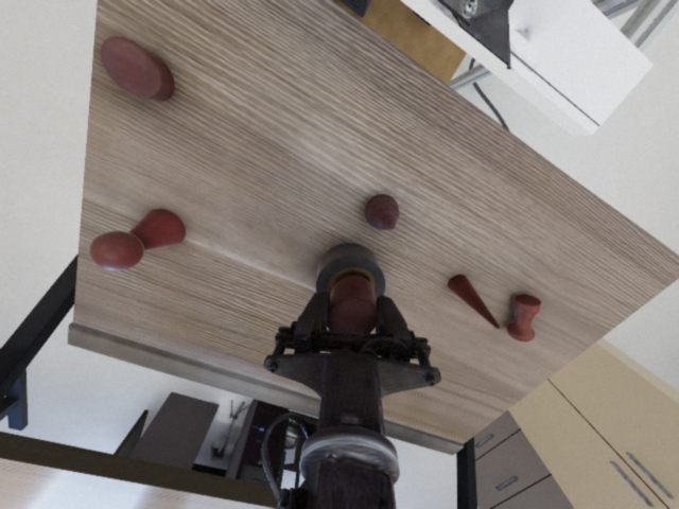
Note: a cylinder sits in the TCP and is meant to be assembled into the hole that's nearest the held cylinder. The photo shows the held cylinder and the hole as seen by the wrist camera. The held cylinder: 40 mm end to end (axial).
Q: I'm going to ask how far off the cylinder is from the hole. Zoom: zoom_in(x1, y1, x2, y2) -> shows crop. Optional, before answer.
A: zoom_in(290, 220, 420, 350)
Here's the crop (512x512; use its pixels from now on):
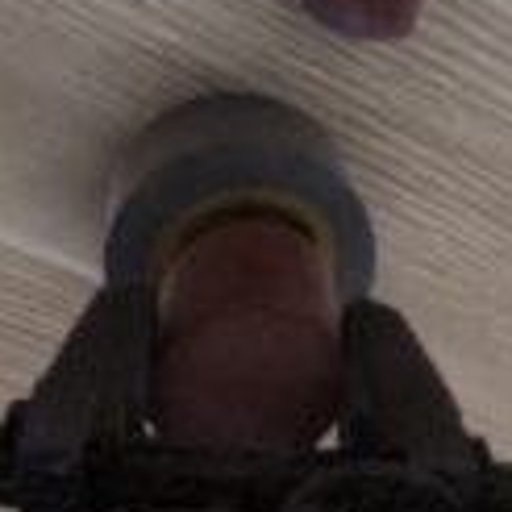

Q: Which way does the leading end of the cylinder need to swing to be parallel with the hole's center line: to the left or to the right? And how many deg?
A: Left, 4 deg

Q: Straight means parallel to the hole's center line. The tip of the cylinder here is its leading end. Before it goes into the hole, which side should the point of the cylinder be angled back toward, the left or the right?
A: It should be angled back toward the left.

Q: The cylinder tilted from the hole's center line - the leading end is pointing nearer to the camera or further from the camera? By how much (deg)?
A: Further, 8 deg

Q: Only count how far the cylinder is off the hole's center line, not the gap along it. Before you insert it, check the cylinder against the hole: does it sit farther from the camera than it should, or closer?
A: Closer

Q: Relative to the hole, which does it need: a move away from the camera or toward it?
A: away

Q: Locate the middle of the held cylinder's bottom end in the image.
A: (246, 294)

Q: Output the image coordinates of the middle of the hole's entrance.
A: (240, 268)

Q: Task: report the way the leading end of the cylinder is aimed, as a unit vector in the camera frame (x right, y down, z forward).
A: [0.05, -0.31, 0.95]

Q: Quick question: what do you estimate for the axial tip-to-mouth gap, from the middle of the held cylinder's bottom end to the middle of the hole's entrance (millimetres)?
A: 18.2 mm

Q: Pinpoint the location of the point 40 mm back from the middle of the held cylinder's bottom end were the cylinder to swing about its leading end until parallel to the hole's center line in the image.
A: (262, 413)

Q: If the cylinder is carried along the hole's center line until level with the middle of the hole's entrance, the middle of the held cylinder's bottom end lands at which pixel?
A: (240, 253)
